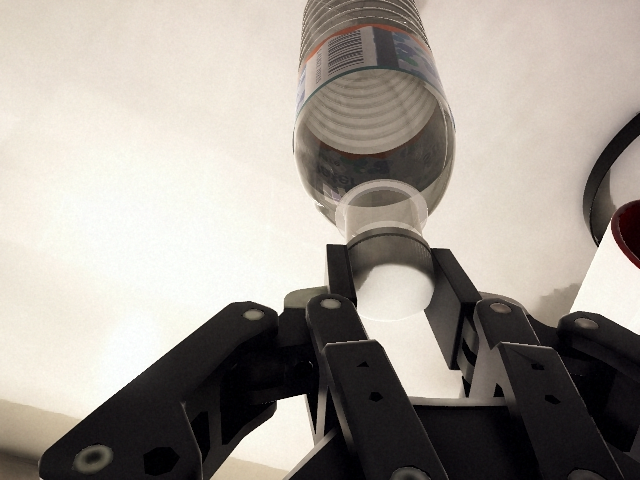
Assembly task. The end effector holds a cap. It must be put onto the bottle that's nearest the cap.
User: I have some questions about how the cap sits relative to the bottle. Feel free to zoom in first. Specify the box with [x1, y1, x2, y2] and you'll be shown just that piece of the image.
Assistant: [300, 130, 510, 340]
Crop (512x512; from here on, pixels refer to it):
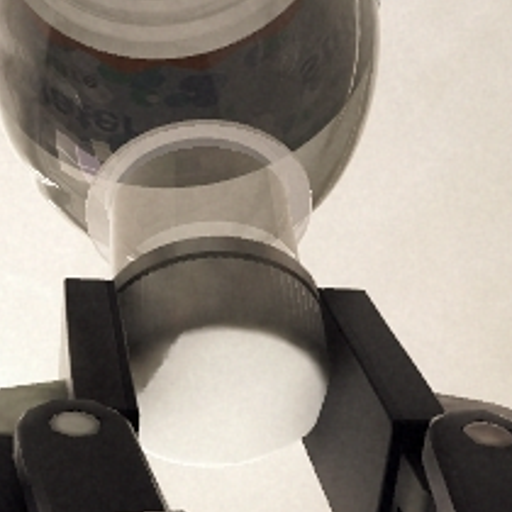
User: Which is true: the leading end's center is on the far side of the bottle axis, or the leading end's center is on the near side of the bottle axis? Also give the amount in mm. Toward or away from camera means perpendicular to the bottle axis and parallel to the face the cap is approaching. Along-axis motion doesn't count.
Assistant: Far side, 4.9 mm
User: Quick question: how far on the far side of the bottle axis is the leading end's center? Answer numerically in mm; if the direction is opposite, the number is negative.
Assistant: 4.9
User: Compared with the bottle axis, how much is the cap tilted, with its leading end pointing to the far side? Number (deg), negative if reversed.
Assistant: 0
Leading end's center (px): (208, 317)
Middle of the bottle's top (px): (198, 216)
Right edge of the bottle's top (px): (313, 204)
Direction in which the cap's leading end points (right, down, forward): [0.02, -0.69, 0.72]
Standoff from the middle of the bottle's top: 15.0 mm
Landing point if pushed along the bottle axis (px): (200, 242)
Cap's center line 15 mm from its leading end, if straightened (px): (217, 402)
